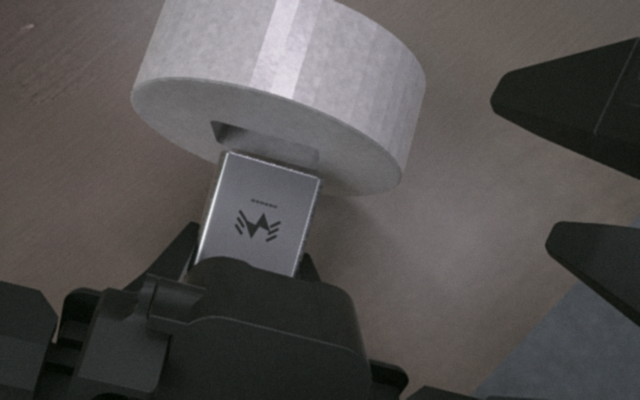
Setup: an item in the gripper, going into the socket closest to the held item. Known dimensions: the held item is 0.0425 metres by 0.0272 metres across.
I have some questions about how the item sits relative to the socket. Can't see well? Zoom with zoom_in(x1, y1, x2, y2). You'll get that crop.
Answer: zoom_in(160, 50, 390, 280)
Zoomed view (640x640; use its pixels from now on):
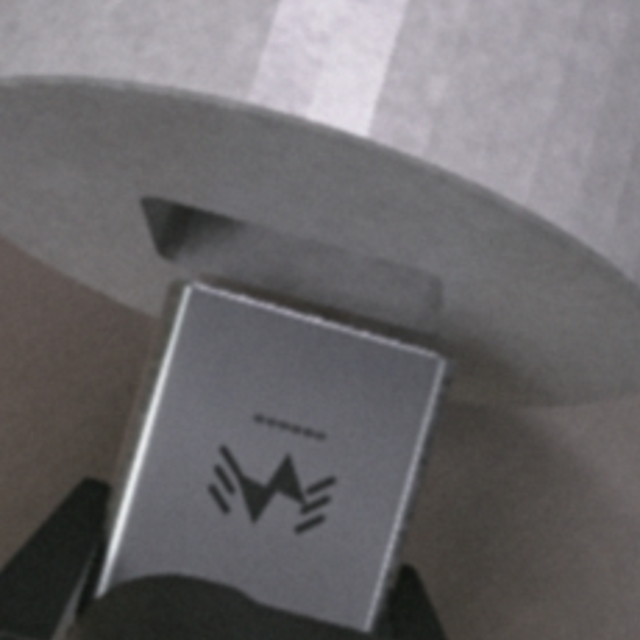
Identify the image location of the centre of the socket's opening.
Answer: (294,267)
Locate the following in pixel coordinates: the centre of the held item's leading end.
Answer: (311,318)
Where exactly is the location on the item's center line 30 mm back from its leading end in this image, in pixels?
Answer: (255,514)
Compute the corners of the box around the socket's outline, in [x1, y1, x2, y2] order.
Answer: [136, 191, 444, 336]
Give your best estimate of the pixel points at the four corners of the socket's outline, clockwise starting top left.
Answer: (136,191), (444,276), (439,336), (158,259)
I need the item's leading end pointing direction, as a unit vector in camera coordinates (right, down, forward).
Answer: [0.28, -0.96, 0.01]
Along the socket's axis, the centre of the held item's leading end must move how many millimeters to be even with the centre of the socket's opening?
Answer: 5 mm
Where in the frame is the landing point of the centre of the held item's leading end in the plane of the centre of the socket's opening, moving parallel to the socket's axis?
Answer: (320,288)
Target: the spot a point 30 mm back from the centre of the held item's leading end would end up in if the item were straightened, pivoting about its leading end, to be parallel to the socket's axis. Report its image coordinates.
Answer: (252,510)
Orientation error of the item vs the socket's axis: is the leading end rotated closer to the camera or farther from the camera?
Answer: Closer
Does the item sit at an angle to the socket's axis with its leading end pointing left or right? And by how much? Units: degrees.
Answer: Left, 1°
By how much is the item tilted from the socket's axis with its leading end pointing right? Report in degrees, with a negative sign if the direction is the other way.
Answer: -1
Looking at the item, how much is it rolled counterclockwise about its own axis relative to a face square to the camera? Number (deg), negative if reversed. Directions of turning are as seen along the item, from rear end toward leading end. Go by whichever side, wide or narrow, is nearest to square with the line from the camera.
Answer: -5
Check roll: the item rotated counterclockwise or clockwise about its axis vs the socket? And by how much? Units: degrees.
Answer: Clockwise, 12°
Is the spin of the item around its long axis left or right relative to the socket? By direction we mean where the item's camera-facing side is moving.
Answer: Right
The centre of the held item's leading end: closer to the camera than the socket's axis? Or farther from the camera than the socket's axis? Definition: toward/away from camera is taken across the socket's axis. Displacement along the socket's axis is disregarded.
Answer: Farther
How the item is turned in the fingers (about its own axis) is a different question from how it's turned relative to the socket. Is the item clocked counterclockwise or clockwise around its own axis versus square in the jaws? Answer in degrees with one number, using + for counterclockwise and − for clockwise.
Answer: 1
